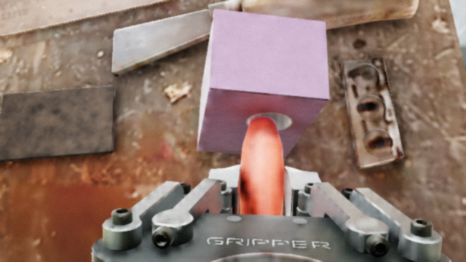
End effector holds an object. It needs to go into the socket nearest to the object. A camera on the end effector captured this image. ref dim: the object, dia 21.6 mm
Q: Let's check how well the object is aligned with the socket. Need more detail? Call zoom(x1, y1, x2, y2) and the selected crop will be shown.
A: zoom(210, 70, 380, 240)
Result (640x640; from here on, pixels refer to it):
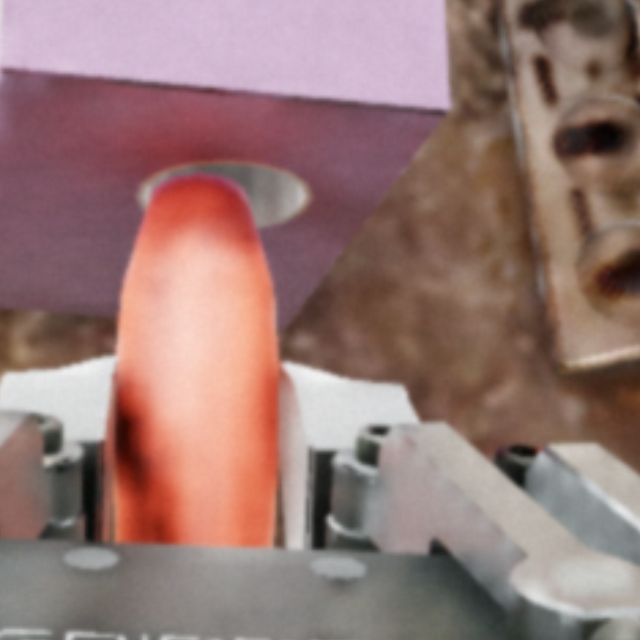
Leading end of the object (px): (198, 199)
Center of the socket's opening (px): (223, 197)
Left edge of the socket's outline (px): (142, 196)
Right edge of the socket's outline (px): (306, 197)
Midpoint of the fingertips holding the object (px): (196, 370)
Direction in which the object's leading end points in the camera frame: [0.05, -0.85, 0.52]
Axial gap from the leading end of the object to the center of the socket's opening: 6.0 mm
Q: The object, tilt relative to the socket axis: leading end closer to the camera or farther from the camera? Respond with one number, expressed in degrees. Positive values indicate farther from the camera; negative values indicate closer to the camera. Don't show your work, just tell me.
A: +9
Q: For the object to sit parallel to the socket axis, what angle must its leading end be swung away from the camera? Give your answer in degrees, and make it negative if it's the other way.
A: -9
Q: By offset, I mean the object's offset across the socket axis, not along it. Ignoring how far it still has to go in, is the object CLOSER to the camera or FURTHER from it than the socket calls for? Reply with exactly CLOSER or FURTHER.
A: CLOSER
